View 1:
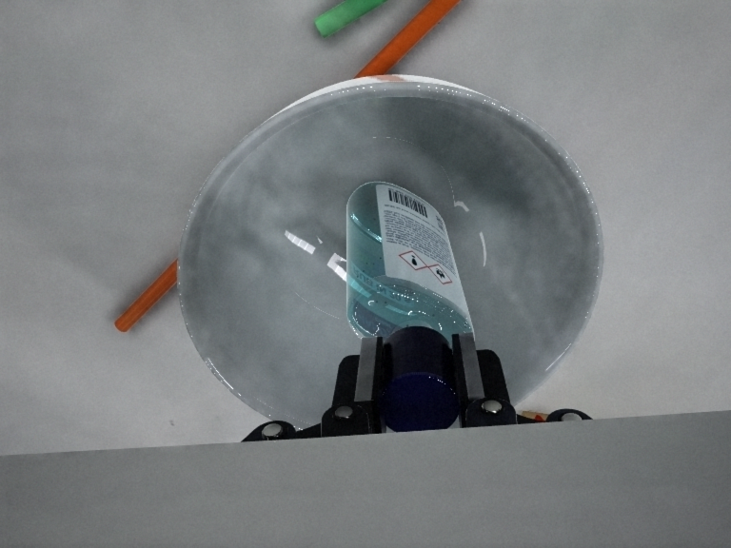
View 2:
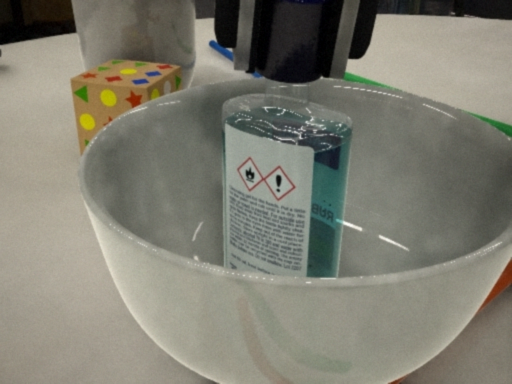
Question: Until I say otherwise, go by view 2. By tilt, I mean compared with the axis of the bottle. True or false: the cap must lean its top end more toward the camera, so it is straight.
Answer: False

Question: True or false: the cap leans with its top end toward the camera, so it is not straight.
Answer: True

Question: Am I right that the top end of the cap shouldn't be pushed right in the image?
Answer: Yes

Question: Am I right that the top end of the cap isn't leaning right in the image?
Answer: No

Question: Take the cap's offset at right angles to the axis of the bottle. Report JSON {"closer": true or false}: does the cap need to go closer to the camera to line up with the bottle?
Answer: {"closer": false}

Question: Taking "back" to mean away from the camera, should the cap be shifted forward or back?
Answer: back
